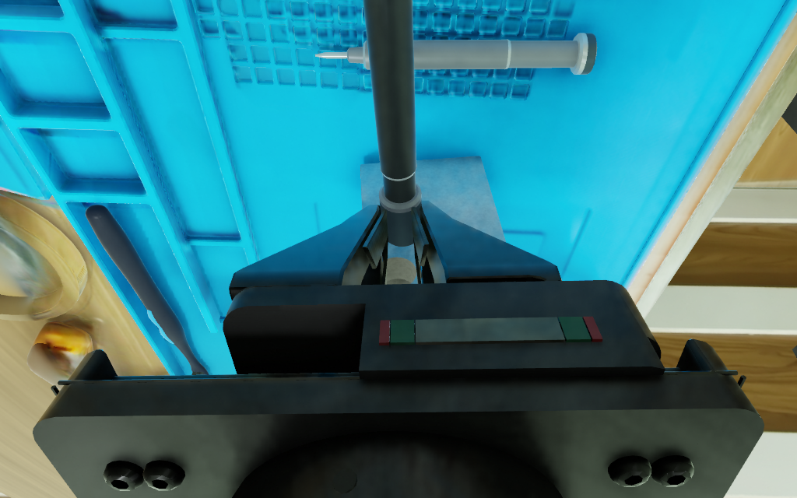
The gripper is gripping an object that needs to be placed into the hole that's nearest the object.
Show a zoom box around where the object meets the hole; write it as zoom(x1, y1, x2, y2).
zoom(300, 140, 520, 360)
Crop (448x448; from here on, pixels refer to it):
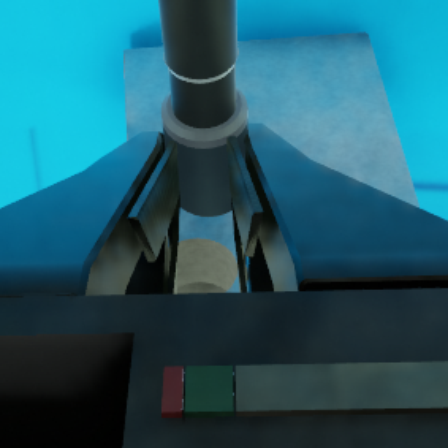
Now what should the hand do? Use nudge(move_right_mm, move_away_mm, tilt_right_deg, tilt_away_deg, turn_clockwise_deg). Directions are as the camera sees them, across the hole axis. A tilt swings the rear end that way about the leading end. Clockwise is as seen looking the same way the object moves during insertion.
nudge(-2.8, -2.2, 1, 5, 0)
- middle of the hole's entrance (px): (196, 269)
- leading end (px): (209, 188)
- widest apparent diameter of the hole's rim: 82 px
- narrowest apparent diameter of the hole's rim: 63 px
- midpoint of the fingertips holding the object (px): (208, 172)
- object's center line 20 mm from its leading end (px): (204, 104)
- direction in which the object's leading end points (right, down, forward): [0.05, 0.60, 0.80]
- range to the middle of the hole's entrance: 18.0 cm
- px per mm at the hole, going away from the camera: 4.4
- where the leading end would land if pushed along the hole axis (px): (211, 259)
